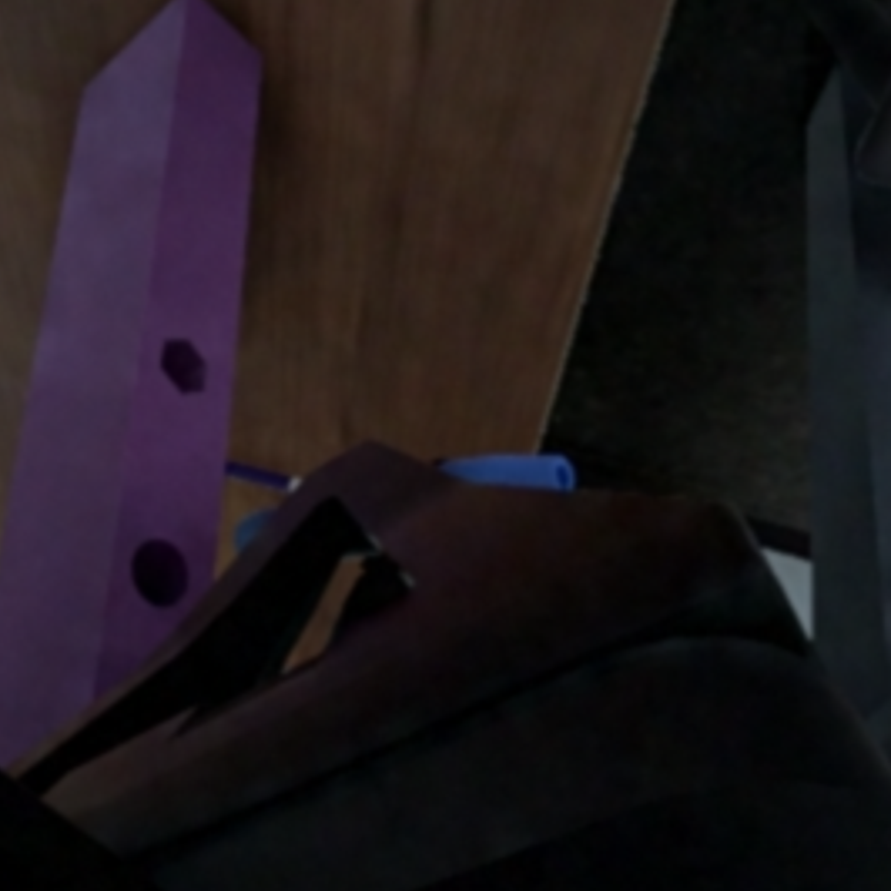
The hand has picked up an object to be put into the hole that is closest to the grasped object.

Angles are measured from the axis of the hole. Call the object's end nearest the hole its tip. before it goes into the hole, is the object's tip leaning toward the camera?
no
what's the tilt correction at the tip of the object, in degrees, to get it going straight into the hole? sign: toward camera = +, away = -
+6°
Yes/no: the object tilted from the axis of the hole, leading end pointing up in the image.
yes
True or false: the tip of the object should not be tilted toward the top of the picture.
True
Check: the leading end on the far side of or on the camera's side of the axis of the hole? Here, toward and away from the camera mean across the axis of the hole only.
far side
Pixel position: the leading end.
(255, 541)
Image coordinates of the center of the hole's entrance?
(160, 572)
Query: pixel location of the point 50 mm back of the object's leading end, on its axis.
(532, 482)
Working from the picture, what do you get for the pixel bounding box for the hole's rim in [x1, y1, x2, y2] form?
[131, 538, 188, 607]
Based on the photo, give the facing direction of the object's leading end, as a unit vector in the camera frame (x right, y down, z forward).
[-0.69, 0.12, 0.71]
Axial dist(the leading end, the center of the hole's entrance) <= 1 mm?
no
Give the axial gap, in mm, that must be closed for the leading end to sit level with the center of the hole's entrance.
20 mm
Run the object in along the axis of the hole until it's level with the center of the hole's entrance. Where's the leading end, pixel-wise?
(175, 565)
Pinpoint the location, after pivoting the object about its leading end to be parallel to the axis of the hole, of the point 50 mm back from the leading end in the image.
(547, 451)
